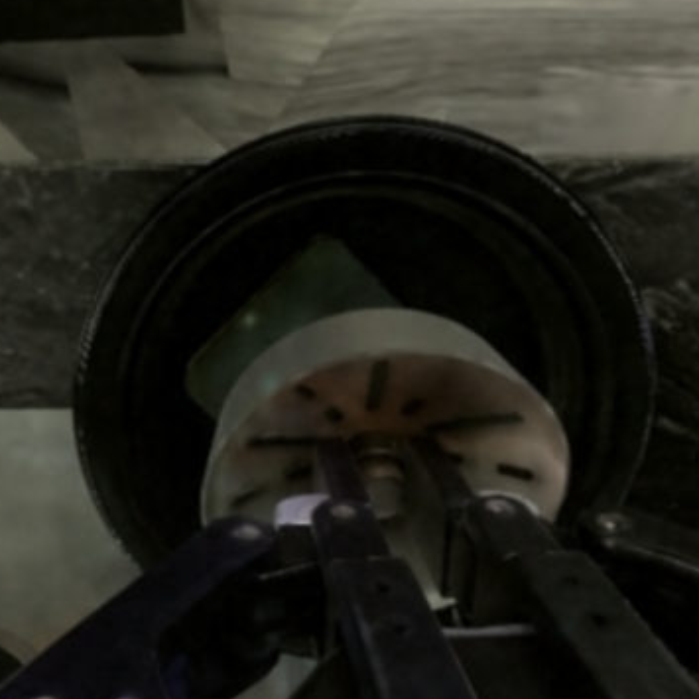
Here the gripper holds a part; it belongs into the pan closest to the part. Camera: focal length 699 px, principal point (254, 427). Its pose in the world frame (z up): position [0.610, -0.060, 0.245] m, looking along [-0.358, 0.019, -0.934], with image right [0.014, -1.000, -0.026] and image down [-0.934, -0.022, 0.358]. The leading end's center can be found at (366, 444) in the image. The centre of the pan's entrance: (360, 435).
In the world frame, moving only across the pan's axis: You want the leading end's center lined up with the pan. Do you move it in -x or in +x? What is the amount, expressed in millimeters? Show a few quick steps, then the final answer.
Move right ≈ -1.0 mm, along [0.35, -0.94, 0.00]
Move away from the camera ≈ 9.5 mm, along [-0.94, -0.35, 0.00]
x: -1.0 × 0.35 + 9.5 × -0.94 = -9.3 mm
So: -x, 9.3 mm
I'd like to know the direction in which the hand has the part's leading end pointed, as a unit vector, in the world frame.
[0.27, 0.06, -0.96]
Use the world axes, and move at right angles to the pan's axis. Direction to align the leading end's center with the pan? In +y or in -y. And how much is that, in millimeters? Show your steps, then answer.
Move right ≈ -1.0 mm, along [0.35, -0.94, 0.00]
Move away from the camera ≈ 9.5 mm, along [-0.94, -0.35, 0.00]
y: -1.0 × -0.94 + 9.5 × -0.35 = -2.4 mm
So: -y, 2.4 mm
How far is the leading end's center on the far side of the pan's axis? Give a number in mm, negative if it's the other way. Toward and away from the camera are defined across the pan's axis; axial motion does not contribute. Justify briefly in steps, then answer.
Leading end at (366, 444), pan at (360, 435)
Gap along the axis ≈ 30.1 mm
Pushed straight in, it lands at (354, 406)
Its miss has a component of 29.3 px towards the camera
Scale that way ≈ 3.08 px/mm
Offset = 29.3 / 3.08 = 9.5 mm
So: -9.5
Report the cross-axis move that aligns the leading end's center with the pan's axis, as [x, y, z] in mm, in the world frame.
[-9.3, -2.4, 0.0]
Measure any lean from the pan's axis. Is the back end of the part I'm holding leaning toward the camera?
No.
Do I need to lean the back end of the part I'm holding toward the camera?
Yes.
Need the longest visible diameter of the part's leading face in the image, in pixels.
308 px
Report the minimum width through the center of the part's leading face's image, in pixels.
236 px
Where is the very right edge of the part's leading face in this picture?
(519, 400)
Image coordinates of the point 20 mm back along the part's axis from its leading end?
(380, 496)
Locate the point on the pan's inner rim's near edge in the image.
(280, 186)
